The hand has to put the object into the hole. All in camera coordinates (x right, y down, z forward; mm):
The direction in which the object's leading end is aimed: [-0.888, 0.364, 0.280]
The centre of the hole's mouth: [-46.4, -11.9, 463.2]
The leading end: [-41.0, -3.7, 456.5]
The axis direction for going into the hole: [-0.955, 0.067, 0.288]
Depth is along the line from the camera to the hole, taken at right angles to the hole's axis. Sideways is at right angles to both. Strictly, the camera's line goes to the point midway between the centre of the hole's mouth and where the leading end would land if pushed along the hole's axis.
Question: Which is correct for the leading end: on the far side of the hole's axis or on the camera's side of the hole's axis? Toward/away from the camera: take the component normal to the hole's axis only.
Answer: camera's side
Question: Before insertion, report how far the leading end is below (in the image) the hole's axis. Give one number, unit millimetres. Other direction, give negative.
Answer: 8.5
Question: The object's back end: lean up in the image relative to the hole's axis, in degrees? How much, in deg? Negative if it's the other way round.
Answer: 17.5
